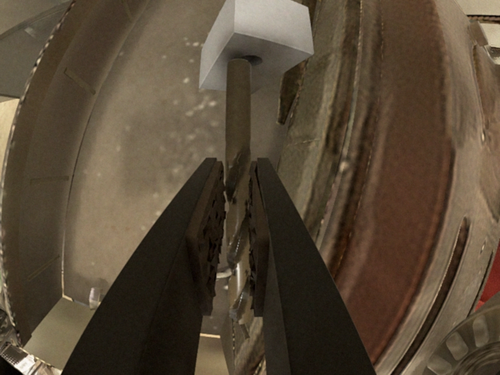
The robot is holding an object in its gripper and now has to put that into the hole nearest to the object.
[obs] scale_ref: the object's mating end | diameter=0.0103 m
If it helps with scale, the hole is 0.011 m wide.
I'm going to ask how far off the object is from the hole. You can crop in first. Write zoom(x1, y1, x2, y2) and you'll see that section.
zoom(160, 20, 300, 160)
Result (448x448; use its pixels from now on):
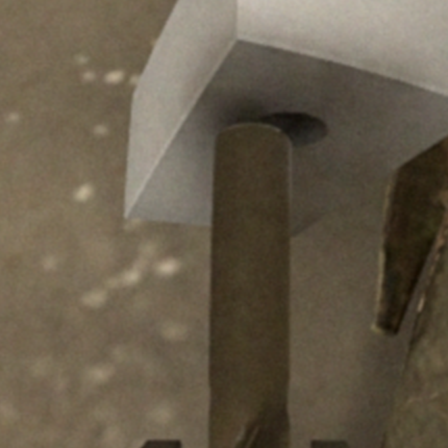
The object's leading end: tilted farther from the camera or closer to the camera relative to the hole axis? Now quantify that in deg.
Farther, 1°
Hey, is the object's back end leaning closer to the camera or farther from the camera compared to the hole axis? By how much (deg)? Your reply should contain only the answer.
Closer, 1°
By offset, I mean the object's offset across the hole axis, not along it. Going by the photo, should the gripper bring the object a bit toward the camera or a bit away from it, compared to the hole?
A bit away from the camera, 2.1 mm.
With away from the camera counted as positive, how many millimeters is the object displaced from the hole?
-2.1 mm
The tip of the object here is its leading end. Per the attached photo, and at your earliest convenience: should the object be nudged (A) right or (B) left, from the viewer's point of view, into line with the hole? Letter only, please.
A
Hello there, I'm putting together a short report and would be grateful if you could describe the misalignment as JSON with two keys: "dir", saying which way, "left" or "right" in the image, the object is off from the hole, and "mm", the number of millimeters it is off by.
{"dir": "left", "mm": 4.9}
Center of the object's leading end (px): (252, 138)
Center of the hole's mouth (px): (288, 130)
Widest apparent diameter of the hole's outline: 79 px
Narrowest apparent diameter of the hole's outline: 36 px
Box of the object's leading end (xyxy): [213, 120, 290, 155]
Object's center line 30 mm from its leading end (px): (249, 348)
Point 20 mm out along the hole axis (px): (288, 261)
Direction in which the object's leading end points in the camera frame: [0.00, -1.00, -0.07]
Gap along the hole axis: 2.5 mm
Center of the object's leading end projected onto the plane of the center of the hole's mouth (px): (252, 123)
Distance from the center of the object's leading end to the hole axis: 5.4 mm
